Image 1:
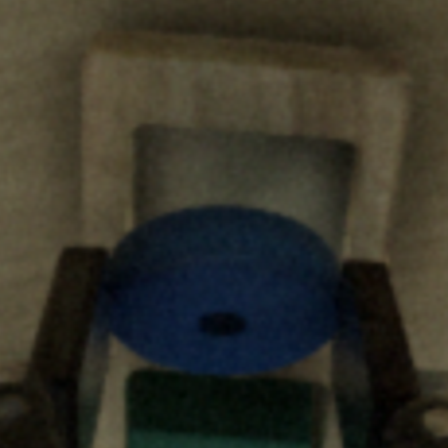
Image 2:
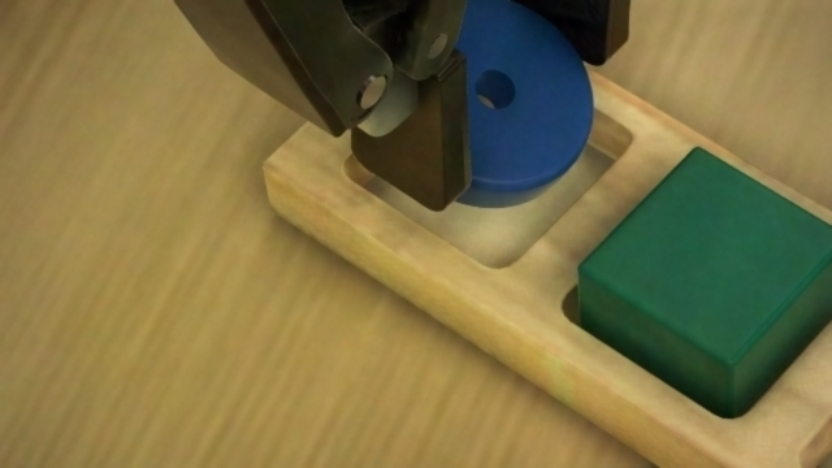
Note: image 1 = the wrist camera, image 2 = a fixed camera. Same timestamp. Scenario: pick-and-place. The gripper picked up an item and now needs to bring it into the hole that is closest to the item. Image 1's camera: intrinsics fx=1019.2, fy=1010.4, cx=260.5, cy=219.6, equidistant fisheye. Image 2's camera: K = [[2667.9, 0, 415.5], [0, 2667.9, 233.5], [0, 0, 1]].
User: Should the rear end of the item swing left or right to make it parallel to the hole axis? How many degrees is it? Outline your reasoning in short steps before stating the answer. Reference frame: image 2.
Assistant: Leading end at (476, 113)
10 mm back along its center line: (494, 89)
If it were straight, that would be at (473, 77)
The difference has a component of 20.2 px right
At about 5.73 px/mm, that's 20.2 / 5.73 = 3.5 mm
Its rear end leans asin(3.5 / 10) = 20° that way, so its leading end points left
Answer: 20 degrees left
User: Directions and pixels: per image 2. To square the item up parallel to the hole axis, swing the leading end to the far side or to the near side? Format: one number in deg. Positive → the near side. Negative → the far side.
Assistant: 15
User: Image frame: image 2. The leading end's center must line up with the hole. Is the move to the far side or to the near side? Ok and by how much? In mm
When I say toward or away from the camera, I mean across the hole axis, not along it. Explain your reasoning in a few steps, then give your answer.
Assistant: Image 2: leading end at (476, 113), hole at (487, 152)
Image 1: leading end at (223, 270), hole at (237, 234)
Let g be the gap along the axis, d the offset away from image 2's camera, and s the offset to the right in image 2
s ≈ -1.3 mm
In image 2 it looks 7.1 mm out along the axis: 0.62 g + 0.78 d = 7.1
In image 1 it looks 6.1 mm out along the axis: 0.49 g - 0.63 d + 0.6 s = 6.1
Solving: g = 12.7 mm, d = -1.0 mm
Answer: 1.0 mm to the far side
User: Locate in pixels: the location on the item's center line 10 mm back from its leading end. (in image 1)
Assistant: (222, 322)
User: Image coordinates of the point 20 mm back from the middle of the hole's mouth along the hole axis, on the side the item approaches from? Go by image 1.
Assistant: (230, 296)
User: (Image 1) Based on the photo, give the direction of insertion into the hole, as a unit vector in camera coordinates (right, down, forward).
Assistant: [0.04, -0.48, 0.88]
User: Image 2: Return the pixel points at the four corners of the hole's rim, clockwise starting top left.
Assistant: (334, 169), (475, 36), (640, 135), (500, 276)
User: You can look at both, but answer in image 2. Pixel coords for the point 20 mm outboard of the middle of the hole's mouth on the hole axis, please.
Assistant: (481, 81)
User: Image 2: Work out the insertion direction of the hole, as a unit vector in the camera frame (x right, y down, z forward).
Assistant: [0.08, 0.60, 0.80]
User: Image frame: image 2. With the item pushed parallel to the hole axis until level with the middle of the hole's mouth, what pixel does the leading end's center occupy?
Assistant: (480, 157)
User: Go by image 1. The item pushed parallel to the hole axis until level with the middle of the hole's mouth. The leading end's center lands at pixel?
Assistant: (228, 232)
